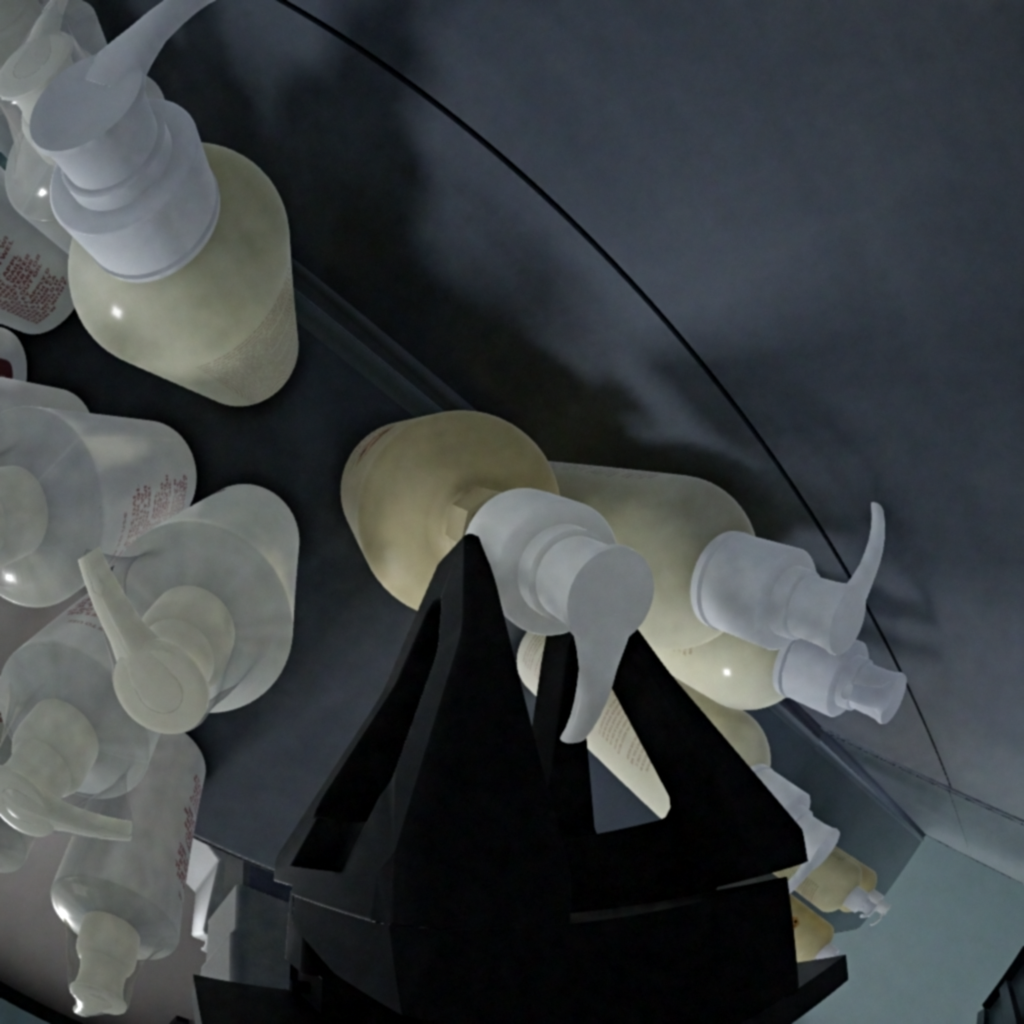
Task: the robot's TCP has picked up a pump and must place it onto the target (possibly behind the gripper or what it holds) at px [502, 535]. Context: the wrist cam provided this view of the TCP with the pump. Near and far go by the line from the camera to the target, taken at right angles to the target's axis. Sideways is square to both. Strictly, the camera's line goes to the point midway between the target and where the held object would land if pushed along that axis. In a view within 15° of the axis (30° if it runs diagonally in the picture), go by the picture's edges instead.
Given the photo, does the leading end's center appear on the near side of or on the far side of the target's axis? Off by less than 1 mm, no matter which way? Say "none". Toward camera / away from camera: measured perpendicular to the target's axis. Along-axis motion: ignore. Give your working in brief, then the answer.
Leading end at (522, 549), target at (502, 535)
Gap along the axis ≈ 19.2 mm
Pushed straight on, it lands at (494, 535)
Its miss has a component of 7.2 px to the near side
Scale that way ≈ 3.38 px/mm
Offset = 7.2 / 3.38 = 2.1 mm
Answer: Near side

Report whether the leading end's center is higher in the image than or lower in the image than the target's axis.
Lower

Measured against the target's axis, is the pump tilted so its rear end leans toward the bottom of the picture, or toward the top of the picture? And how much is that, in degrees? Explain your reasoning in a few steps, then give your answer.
Leading end at (522, 549)
30 mm back along its center line: (584, 583)
If it were straight, that would be at (586, 581)
The difference has a component of 2.4 px toward the bottom of the picture
At about 5.39 px/mm, that's 2.4 / 5.39 = 0.4 mm
Its rear end leans asin(0.4 / 30) = 1° that way, so its leading end points toward the top of the picture
Answer: Down, 1 deg
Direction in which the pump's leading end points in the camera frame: [-0.37, -0.14, 0.92]
